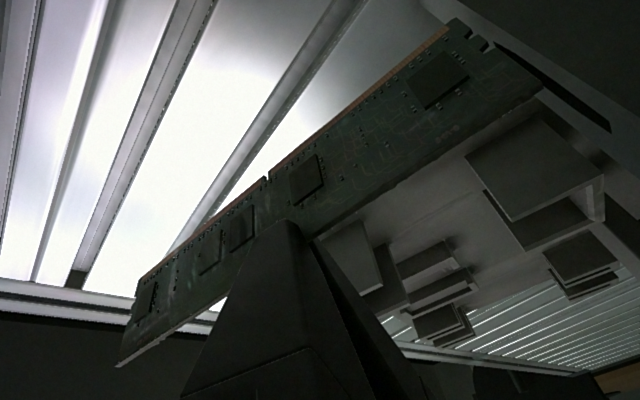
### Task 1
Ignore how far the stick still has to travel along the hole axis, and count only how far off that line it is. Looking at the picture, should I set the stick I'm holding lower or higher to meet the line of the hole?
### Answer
lower
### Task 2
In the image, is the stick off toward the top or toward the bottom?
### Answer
Top
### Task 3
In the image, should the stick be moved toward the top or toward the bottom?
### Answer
Bottom
